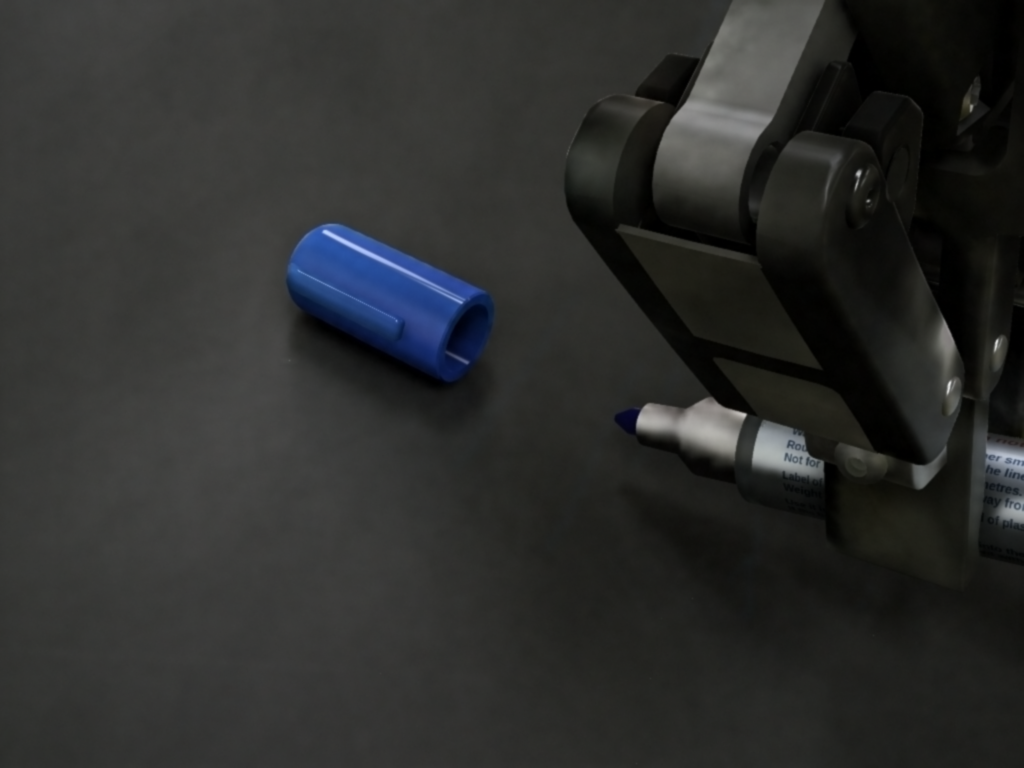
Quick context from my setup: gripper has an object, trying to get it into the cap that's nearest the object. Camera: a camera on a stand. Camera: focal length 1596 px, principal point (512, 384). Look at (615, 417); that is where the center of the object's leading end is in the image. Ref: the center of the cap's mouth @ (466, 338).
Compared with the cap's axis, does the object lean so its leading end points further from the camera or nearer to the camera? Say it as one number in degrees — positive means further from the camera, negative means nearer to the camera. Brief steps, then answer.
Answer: If it were straight, the object would be seen about 71° from end-on
It's seen about 59° from end-on
Its rear end leans 71 - 59 = 12° nearer to the camera, so its leading end points further from the camera
So: 12

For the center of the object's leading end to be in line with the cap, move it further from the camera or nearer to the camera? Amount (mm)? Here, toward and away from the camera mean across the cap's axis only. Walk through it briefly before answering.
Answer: Leading end at (615, 417), cap at (466, 338)
Gap along the axis ≈ 31.9 mm
Pushed straight in, it lands at (461, 342)
Its miss has a component of 3.0 px nearer to the camera
Scale that way ≈ 2.4 px/mm
Offset = 3.0 / 2.4 = 1.2 mm
So: Further, 1.2 mm

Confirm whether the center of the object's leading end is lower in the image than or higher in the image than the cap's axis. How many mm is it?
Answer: Lower, 1.1 mm

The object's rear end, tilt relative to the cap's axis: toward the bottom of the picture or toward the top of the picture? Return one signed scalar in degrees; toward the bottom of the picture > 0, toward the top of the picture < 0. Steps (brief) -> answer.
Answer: Leading end at (615, 417)
50 mm back along its center line: (895, 475)
If it were straight, that would be at (887, 550)
The difference has a component of 69.9 px toward the top of the picture
At about 6.52 px/mm, that's 69.9 / 6.52 = 10.7 mm
Its rear end leans asin(10.7 / 50) = 12° that way, so its leading end points toward the bottom of the picture
So: -12
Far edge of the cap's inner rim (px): (480, 344)
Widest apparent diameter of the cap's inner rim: 74 px
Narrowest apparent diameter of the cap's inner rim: 31 px
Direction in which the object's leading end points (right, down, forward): [-0.81, -0.16, 0.57]
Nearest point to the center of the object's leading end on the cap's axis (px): (620, 412)
